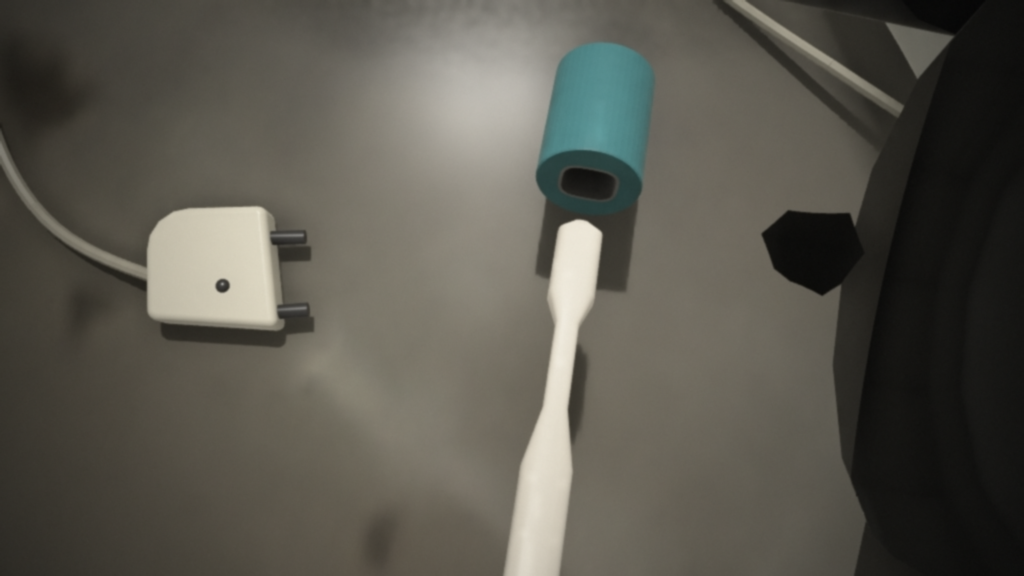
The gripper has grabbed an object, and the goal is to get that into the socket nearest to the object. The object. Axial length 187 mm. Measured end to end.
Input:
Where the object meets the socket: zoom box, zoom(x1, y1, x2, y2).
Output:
zoom(460, 70, 750, 360)
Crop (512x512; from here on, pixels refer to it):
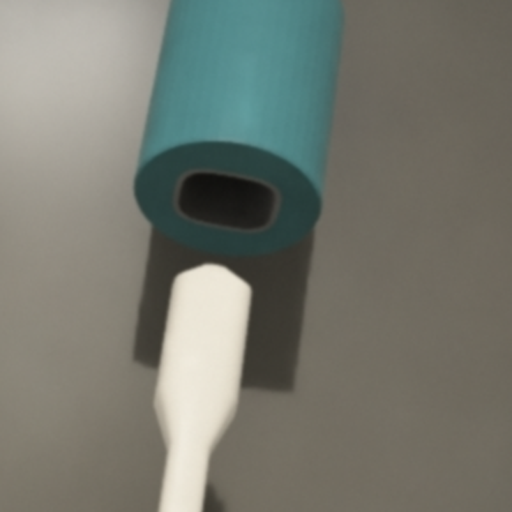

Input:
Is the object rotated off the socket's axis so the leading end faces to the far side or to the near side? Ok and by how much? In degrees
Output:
3° to the far side

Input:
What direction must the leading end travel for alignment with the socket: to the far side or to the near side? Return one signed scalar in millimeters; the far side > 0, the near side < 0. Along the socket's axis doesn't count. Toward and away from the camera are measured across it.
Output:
5.2

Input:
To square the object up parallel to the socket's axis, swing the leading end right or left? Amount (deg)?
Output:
1° right

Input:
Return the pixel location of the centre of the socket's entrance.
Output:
(226, 201)

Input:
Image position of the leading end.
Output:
(214, 272)

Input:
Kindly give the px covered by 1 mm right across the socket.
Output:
6.1

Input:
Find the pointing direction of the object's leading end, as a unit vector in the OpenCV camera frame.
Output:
[0.16, -0.84, 0.52]

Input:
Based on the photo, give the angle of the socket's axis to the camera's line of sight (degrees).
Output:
53

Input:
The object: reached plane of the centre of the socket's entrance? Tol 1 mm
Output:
No

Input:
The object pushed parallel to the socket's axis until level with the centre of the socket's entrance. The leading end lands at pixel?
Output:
(228, 182)

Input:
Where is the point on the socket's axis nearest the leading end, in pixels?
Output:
(211, 291)

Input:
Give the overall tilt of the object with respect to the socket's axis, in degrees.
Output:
3
